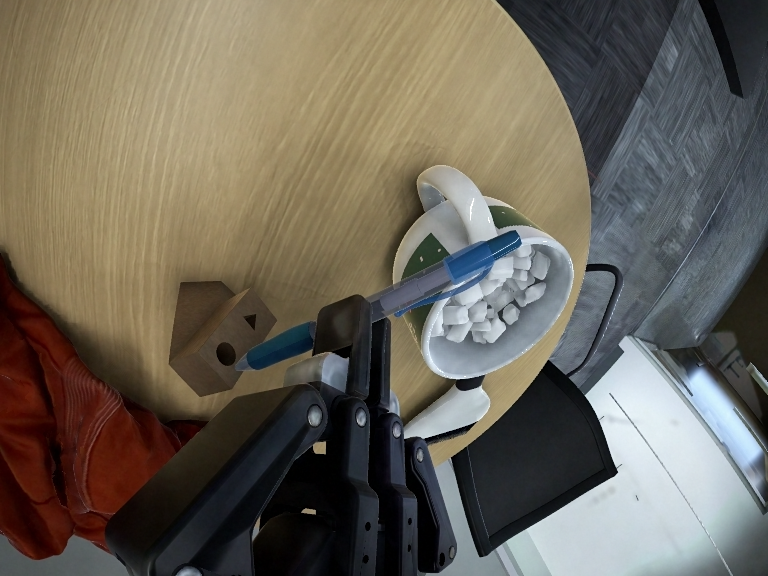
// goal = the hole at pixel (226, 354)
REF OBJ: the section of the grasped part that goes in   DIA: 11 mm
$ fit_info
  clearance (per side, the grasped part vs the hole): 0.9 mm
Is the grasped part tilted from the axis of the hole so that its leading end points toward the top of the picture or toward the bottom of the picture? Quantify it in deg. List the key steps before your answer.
Leading end at x=235, y=368
50 mm back along its center line: x=311, y=334
If it were straight, that would be at x=309, y=344
The difference has a component of 8.1 px toward the top of the picture
At about 2.49 px/mm, that's 8.1 / 2.49 = 3.3 mm
Its back end leans asin(3.3 / 50) = 4° that way, so its leading end points toward the bottom of the picture
Answer: Down, 4 deg

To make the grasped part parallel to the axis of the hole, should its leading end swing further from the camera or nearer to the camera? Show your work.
If it were straight, the grasped part would be seen about 38° from end-on
It's seen about 43° from end-on
Its back end leans 43 - 38 = 5° further from the camera, so its leading end points nearer to the camera
Answer: Further

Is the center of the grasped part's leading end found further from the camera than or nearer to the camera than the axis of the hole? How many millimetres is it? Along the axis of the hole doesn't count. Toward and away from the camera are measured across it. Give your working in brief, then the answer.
Leading end at x=235, y=368, hole at x=226, y=354
Gap along the axis ≈ 11.5 mm
Pushed straight in, it lands at x=222, y=372
Its miss has a component of 9.7 px nearer to the camera
Scale that way ≈ 1.5 px/mm
Offset = 9.7 / 1.5 = 6.5 mm
Answer: Nearer, 6.5 mm
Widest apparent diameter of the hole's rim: 24 px
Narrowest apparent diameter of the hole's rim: 19 px
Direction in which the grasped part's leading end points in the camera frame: [-0.85, 0.40, 0.34]
